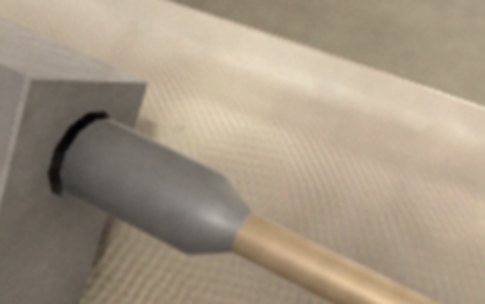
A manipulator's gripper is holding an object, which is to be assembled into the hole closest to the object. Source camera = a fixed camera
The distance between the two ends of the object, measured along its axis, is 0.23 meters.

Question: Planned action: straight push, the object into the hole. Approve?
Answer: Yes. It's lined up and straight, so slide it straight in.
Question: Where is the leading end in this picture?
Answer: [91, 157]
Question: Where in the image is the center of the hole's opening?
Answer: [84, 155]
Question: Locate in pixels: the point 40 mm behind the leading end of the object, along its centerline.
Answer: [312, 267]
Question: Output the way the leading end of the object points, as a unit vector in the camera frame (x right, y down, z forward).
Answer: [-0.89, -0.42, 0.16]
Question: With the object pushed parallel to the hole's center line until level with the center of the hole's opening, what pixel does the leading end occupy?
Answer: [85, 154]
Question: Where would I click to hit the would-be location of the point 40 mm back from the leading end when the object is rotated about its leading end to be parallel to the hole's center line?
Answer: [314, 264]
